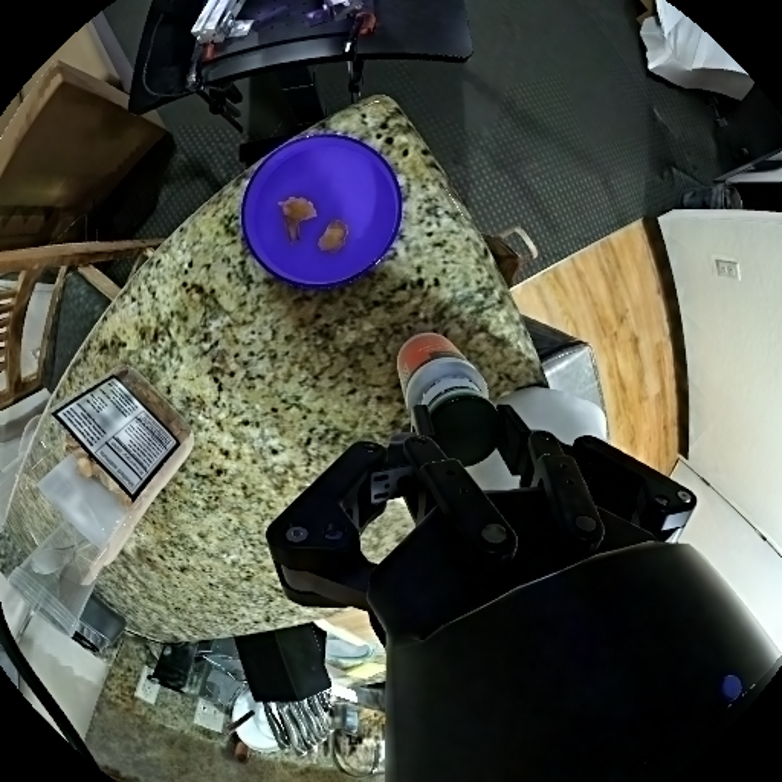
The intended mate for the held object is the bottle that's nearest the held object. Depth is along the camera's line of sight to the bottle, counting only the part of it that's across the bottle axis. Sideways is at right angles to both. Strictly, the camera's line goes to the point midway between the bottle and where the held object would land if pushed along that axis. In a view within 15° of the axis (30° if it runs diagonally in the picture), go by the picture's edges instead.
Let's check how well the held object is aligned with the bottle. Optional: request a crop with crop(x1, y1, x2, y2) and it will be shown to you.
crop(380, 330, 540, 490)
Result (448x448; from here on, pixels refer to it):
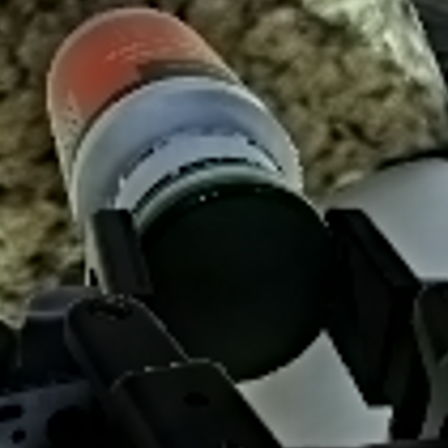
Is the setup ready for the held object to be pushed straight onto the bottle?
Not yet. Swing the held object's back end 6° to the far side, pivoting on its leading end. Then slide it straight on.
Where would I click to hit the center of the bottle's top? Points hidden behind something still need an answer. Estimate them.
(215, 247)
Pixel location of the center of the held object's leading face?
(221, 260)
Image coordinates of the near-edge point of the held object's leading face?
(175, 173)
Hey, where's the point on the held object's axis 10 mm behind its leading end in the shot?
(232, 282)
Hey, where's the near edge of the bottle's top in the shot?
(174, 169)
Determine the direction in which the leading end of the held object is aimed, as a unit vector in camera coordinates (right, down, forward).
[0.01, -0.30, 0.95]
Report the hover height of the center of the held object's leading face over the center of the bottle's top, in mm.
6
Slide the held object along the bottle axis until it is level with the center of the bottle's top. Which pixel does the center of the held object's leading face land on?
(214, 246)
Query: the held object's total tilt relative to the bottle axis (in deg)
6
